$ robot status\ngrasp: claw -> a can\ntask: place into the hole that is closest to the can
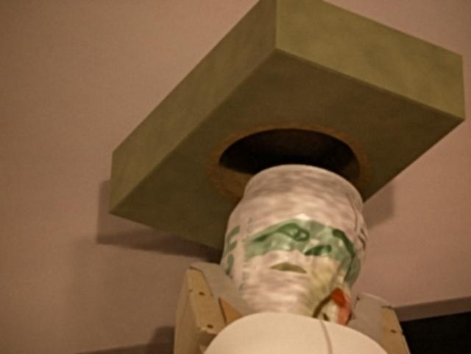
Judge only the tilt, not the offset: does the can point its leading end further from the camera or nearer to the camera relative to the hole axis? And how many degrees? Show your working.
If it were straight, the can would be seen about 57° from end-on
It's seen about 55° from end-on
Its back end leans 57 - 55 = 2° nearer to the camera, so its leading end points further from the camera
So: further, 2 deg
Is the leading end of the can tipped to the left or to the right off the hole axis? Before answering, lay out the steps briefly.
Leading end at (303, 199)
50 mm back along its center line: (289, 291)
If it were straight, that would be at (303, 294)
The difference has a component of 13.5 px to the left
At about 2.25 px/mm, that's 13.5 / 2.25 = 6.0 mm
Its back end leans asin(6.0 / 50) = 7° that way, so its leading end points to the right
So: right
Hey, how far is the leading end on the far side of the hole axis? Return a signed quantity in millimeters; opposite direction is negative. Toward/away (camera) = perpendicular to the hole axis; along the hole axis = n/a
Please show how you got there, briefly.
Leading end at (303, 199), hole at (289, 169)
Gap along the axis ≈ 10.5 mm
Pushed straight in, it lands at (303, 180)
Its miss has a component of 10.9 px further from the camera
Scale that way ≈ 1.2 px/mm
Offset = 10.9 / 1.2 = 9.1 mm
So: +9.1
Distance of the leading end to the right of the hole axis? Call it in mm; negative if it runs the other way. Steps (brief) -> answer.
Leading end at (303, 199), hole at (289, 169)
Gap along the axis ≈ 10.5 mm
Pushed straight in, it lands at (303, 180)
Its miss has a component of 14.1 px to the right
Scale that way ≈ 2.17 px/mm
Offset = 14.1 / 2.17 = 6.5 mm
So: +6.5
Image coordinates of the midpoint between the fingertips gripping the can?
(285, 288)
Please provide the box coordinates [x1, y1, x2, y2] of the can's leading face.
[244, 163, 362, 233]
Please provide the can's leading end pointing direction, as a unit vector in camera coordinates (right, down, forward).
[0.14, -0.80, 0.58]
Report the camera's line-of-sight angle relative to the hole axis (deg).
56 deg
